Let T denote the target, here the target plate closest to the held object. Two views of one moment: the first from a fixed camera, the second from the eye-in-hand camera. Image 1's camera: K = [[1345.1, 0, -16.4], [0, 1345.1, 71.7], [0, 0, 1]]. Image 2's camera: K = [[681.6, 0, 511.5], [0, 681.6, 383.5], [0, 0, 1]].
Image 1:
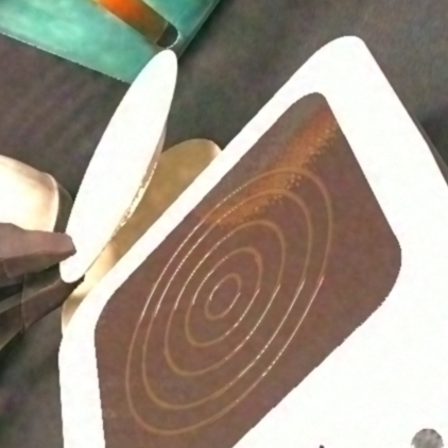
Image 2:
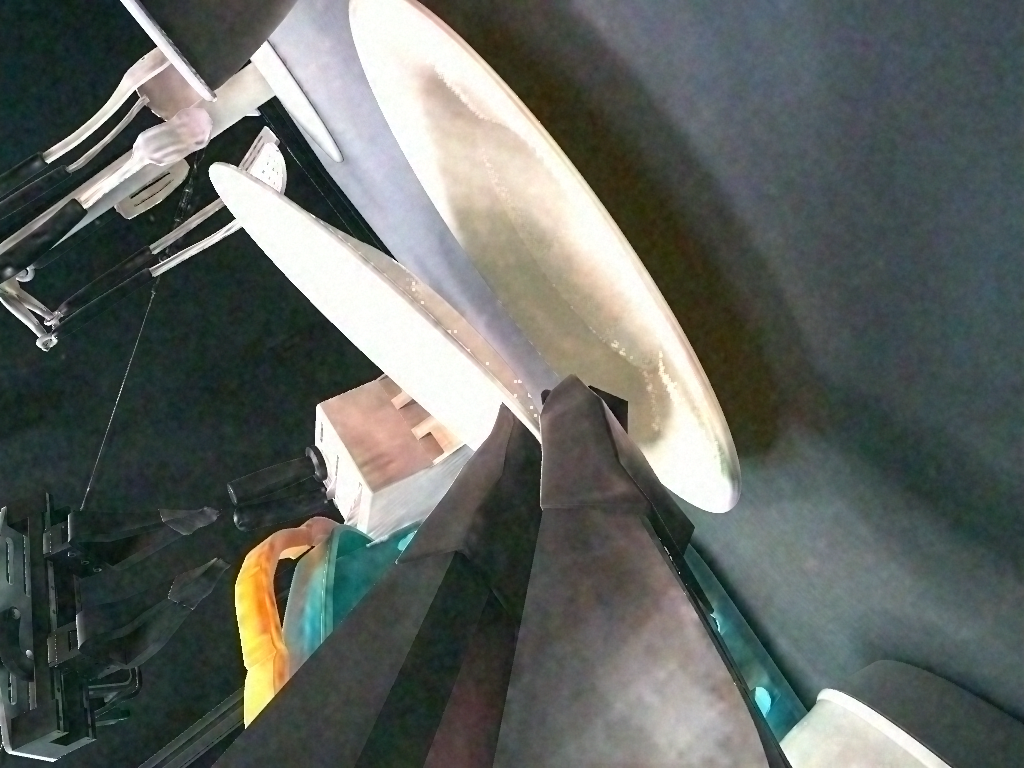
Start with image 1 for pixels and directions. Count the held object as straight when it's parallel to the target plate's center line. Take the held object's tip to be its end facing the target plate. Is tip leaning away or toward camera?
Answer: toward
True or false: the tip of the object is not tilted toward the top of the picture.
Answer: False
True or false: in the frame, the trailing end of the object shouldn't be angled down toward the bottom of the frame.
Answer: True
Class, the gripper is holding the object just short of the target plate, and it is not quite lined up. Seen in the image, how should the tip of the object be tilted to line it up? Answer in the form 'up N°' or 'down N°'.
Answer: down 10°
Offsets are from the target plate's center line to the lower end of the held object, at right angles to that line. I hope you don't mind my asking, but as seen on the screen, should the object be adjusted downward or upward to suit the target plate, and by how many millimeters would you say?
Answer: Downward, 22 mm
